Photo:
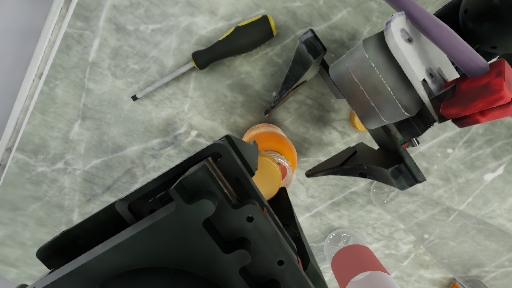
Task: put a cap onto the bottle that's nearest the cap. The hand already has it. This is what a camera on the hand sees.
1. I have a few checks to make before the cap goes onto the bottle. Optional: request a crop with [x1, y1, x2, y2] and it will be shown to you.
[200, 110, 310, 220]
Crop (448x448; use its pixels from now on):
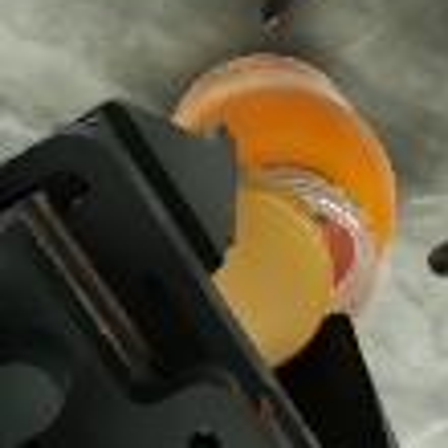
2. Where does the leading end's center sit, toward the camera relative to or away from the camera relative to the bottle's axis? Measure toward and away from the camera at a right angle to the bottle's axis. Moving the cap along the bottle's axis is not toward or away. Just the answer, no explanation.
toward
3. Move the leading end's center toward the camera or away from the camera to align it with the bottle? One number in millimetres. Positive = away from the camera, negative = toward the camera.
8
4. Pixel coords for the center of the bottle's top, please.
(292, 280)
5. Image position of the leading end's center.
(225, 260)
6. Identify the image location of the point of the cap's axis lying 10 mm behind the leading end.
(227, 279)
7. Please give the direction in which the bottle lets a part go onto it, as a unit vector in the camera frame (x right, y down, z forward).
[-0.01, -0.23, 0.97]
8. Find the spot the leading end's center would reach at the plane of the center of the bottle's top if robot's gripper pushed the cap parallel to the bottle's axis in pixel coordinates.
(224, 251)
